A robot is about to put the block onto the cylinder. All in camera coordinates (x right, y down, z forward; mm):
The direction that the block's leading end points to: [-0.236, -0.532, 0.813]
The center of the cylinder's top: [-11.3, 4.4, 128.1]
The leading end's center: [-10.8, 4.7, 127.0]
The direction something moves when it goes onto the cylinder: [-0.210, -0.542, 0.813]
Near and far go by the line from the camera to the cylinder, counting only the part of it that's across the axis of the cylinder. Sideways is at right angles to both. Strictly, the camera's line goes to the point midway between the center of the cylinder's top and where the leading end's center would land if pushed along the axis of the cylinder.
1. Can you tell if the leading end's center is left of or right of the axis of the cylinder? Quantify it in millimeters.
Right, 0.3 mm
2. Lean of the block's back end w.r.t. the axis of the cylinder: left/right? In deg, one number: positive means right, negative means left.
2
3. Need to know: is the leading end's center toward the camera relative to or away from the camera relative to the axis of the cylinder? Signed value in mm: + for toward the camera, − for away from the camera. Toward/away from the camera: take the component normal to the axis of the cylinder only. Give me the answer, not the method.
0.3
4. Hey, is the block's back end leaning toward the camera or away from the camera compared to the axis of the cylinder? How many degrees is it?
0°
